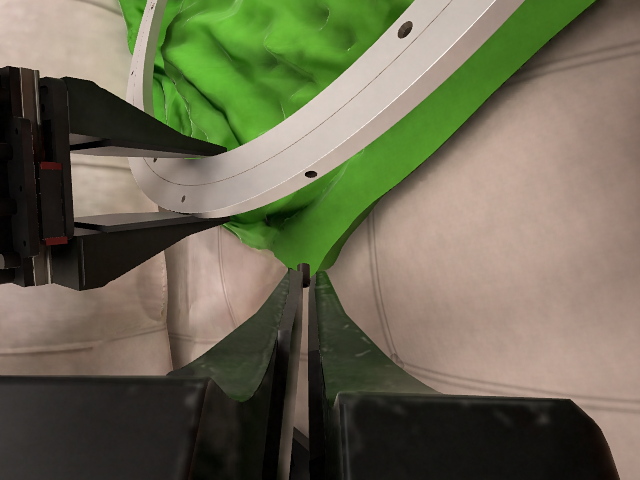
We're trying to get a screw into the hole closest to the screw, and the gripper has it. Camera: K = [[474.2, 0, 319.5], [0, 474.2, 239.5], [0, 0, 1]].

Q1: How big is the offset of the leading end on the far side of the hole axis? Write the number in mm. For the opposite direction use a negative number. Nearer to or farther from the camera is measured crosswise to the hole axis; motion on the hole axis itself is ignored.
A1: +4
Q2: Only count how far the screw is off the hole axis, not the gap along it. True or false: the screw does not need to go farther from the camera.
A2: True
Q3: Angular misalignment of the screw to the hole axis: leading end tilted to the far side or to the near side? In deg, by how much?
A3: 3.5° to the far side
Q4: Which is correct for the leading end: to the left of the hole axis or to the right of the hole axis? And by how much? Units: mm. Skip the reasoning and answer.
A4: 3 mm left
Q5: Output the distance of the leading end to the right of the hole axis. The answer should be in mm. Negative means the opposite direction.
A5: -3
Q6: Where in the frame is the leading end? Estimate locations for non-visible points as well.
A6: (303, 265)
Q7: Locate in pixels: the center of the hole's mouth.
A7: (311, 174)
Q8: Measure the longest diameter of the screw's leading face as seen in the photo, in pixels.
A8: 13
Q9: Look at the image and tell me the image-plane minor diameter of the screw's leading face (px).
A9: 6
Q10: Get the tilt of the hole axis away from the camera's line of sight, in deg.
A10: 56.6
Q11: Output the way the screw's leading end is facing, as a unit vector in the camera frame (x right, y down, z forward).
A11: [-0.03, -0.87, 0.49]
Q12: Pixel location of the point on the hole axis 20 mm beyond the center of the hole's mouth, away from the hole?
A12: (312, 224)
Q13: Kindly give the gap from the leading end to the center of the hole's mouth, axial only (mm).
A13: 33
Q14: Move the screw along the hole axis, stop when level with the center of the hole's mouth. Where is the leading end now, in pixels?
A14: (301, 181)
